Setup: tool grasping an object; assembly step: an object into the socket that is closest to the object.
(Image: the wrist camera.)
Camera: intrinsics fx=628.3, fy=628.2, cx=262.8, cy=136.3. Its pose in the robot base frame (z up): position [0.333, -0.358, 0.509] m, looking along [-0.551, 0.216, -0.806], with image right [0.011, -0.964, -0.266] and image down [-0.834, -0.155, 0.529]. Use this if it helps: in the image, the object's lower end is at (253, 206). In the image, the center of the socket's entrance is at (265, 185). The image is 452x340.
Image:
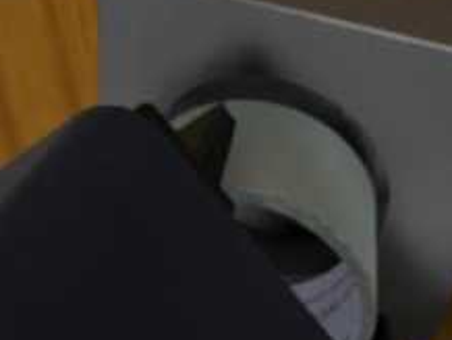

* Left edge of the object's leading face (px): (140, 163)
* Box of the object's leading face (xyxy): [137, 99, 375, 295]
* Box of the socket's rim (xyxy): [151, 75, 389, 275]
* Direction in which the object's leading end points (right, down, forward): [0.15, -0.50, 0.85]
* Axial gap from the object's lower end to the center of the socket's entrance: 1.19 cm
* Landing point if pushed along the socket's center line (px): (262, 186)
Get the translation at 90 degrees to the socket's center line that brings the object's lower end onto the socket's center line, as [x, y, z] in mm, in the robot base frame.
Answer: [0.6, -0.9, 0.0]
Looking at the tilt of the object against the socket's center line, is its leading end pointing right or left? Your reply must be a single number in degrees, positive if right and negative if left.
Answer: -6
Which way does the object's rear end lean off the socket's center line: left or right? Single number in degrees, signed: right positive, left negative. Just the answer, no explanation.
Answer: 6
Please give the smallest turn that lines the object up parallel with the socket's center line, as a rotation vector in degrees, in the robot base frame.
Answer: [-7, -3, 0]
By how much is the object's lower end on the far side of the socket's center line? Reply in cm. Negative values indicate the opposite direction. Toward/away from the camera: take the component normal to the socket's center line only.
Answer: 0.08
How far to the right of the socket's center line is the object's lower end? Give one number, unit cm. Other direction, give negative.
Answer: -0.06
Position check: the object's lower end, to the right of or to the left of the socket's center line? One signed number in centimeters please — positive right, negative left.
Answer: -0.06
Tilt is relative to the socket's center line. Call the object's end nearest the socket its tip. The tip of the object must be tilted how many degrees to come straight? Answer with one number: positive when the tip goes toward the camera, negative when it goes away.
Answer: +5°
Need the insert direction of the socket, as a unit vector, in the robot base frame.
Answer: [0.00, 0.00, -1.00]
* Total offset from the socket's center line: 0.11 cm
